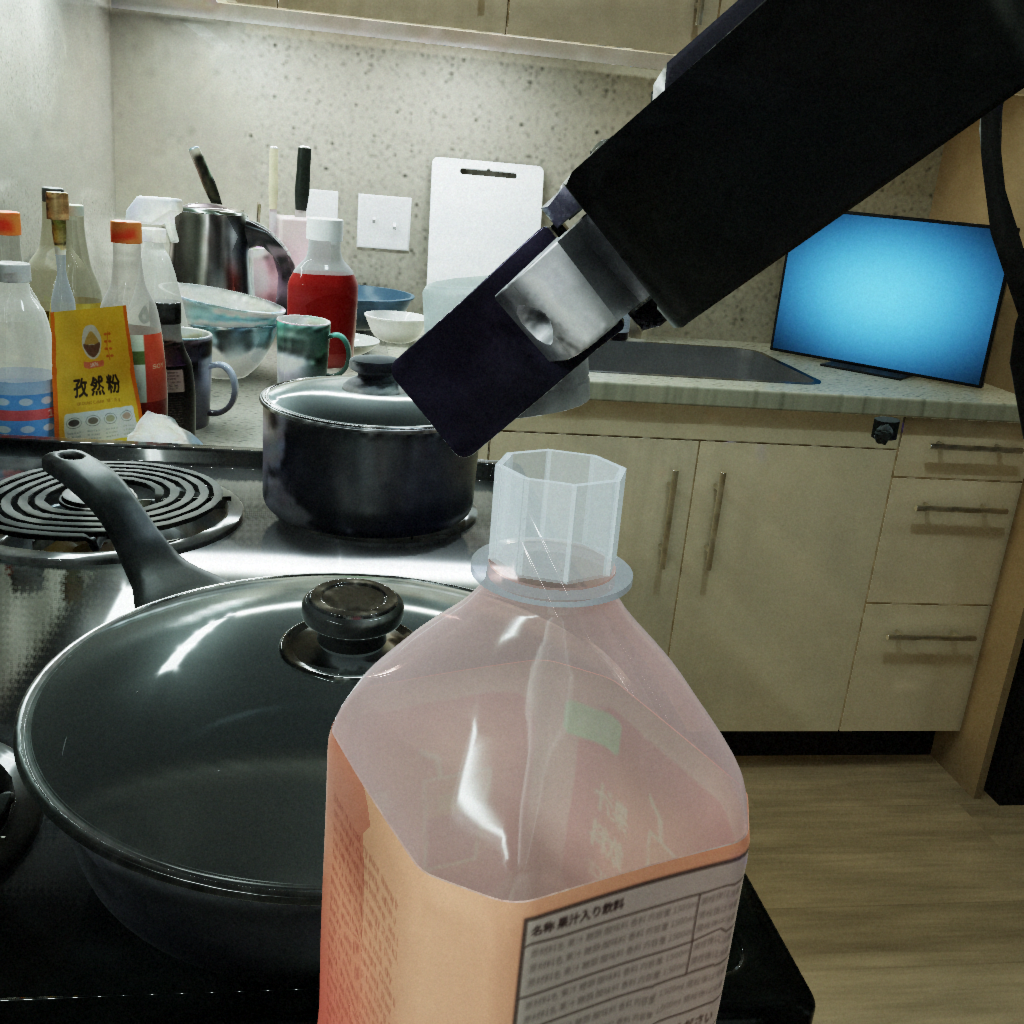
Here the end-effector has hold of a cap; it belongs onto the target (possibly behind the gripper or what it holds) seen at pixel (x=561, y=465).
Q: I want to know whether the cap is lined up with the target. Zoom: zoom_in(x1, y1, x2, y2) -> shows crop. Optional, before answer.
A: zoom_in(310, 240, 740, 670)
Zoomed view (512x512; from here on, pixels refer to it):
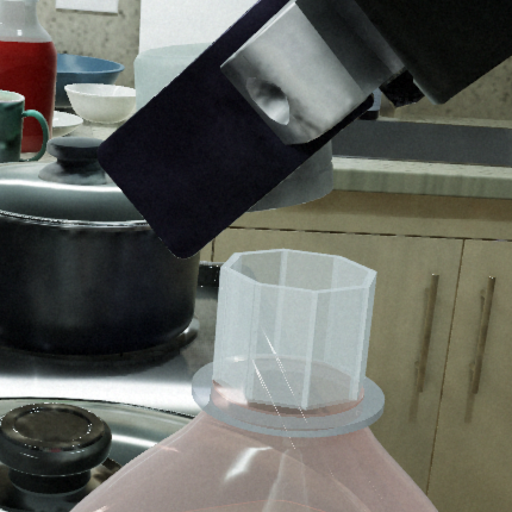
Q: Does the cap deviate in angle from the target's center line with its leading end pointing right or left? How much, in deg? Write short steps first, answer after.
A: Leading end at [237, 193]
10 mm back along its center line: [234, 132]
If it were straight, that would be at [242, 132]
The difference has a component of 8.0 px left
At about 6.23 px/mm, that's 8.0 / 6.23 = 1.3 mm
Its top leans asin(1.3 / 10) = 7° that way, so its leading end points right
=> right, 7°
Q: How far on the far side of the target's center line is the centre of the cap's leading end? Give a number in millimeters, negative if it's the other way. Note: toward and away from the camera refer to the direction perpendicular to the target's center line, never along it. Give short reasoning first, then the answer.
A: Leading end at [237, 193], target at [299, 268]
Gap along the axis ≈ 11.9 mm
Pushed straight on, it lands at [231, 263]
Its miss has a component of 1.8 px towards the camera
Scale that way ≈ 1.62 px/mm
Offset = 1.8 / 1.62 = 1.1 mm
=> -1.1
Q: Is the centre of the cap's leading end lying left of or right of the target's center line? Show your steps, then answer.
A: Leading end at [237, 193], target at [299, 268]
Gap along the axis ≈ 11.9 mm
Pushed straight on, it lands at [231, 263]
Its miss has a component of 67.9 px left
Scale that way ≈ 6.01 px/mm
Offset = 67.9 / 6.01 = 11.3 mm
=> left
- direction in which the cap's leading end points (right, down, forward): [0.04, 0.95, 0.31]
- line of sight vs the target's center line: 74°
